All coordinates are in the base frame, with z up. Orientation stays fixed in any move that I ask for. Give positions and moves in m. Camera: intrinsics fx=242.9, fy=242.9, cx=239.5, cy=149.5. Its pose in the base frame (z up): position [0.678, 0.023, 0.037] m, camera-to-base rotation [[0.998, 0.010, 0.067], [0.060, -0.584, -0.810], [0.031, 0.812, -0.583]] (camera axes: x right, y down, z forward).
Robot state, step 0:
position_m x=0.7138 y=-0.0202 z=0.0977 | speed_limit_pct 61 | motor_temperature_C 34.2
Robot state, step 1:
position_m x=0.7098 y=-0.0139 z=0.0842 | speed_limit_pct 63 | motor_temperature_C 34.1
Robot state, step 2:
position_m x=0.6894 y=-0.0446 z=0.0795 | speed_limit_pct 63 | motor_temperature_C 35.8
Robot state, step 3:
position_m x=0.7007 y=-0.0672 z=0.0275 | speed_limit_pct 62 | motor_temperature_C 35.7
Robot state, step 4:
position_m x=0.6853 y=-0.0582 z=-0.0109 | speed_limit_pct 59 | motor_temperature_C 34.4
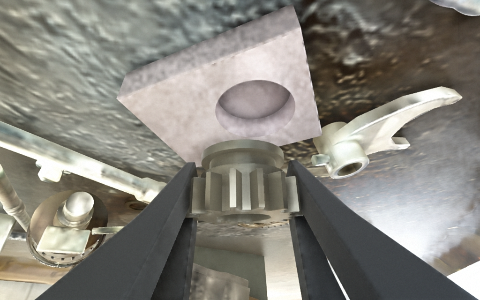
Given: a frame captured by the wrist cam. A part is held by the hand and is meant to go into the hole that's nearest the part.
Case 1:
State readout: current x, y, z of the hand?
x=0.6853 y=-0.0582 z=-0.0109
